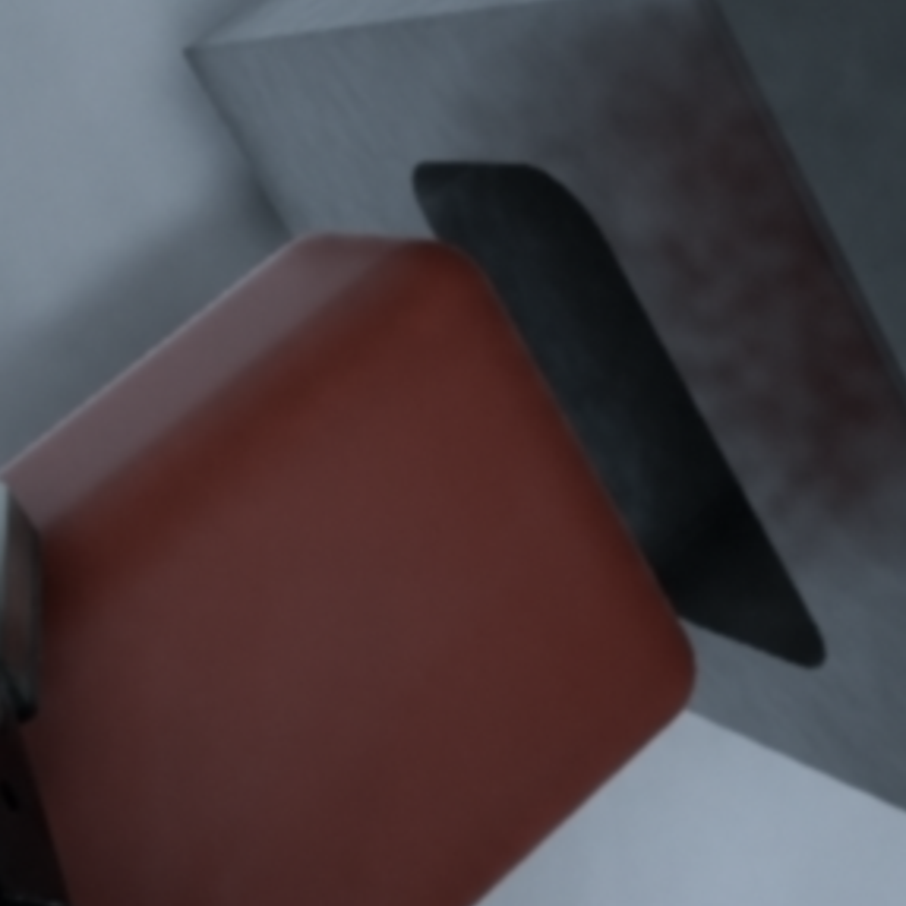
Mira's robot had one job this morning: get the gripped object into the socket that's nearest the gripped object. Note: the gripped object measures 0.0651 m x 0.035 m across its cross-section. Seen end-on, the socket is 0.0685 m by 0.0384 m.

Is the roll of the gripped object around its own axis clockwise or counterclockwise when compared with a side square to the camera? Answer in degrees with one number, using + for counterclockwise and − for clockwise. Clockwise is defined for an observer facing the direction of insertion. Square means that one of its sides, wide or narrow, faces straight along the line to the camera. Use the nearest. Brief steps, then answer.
Across its leading end, its midline runs from [405, 231] to [635, 633]
Square to the camera, that would run from [356, 251] to [701, 637]
So it's rolled about 29° clockwise
Final answer: -29

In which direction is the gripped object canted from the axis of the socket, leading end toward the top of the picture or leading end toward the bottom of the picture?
up

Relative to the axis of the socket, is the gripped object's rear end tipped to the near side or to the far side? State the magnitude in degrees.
near side, 3°

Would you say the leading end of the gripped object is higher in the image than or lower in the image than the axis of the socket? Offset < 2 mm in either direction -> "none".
higher

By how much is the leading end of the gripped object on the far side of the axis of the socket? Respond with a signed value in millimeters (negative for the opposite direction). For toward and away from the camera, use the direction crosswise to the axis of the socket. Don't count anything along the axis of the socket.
0.1

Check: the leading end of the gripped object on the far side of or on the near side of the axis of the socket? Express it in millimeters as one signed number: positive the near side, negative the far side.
-0.1

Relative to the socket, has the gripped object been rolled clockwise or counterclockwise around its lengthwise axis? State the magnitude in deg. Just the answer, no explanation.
clockwise, 3°

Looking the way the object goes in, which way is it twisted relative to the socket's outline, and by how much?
Clockwise, 3°

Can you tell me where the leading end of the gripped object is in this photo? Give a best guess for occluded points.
[525, 441]

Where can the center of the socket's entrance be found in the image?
[612, 414]

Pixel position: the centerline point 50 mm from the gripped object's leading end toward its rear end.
[195, 725]

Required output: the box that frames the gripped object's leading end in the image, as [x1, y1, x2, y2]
[340, 226, 715, 661]

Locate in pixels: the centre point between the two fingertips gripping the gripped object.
[131, 762]

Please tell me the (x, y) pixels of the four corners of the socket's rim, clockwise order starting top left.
[391, 160], [564, 163], [849, 685], [649, 607]

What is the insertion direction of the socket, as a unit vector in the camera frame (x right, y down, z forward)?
[0.79, -0.59, 0.18]

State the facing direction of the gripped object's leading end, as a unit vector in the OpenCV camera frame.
[0.76, -0.61, 0.25]

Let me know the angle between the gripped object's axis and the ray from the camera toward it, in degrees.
67°

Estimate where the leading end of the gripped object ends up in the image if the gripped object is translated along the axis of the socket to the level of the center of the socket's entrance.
[592, 389]
